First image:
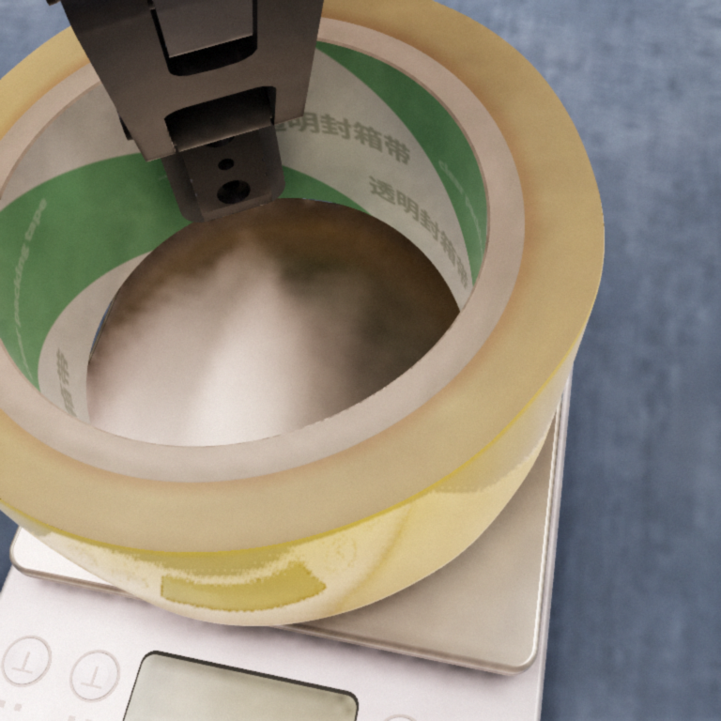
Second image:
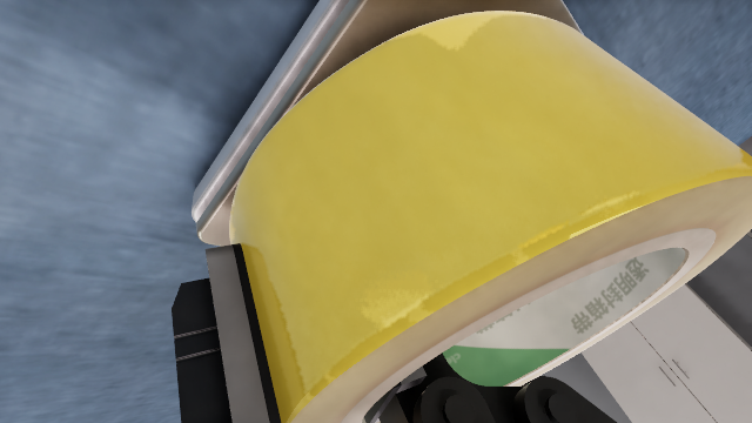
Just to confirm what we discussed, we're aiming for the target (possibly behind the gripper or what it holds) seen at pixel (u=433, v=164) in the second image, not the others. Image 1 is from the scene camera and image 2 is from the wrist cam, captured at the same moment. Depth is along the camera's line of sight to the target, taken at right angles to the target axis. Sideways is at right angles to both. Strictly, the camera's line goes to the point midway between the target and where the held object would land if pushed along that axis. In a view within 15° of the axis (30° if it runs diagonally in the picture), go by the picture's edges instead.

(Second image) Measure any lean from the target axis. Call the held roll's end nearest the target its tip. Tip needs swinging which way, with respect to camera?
Away from the camera.
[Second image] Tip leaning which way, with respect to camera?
Toward the camera.
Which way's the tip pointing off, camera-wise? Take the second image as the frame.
Toward the camera.
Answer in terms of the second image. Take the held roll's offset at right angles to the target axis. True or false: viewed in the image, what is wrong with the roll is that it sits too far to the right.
False
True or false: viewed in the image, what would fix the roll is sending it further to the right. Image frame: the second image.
True
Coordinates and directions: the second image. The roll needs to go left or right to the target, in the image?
Right
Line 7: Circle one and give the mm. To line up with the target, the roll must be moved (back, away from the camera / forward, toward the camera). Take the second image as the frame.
Forward, toward the camera, 1.1 mm
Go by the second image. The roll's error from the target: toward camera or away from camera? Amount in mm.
Away from camera, 1.1 mm.
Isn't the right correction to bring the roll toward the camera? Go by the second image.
Yes
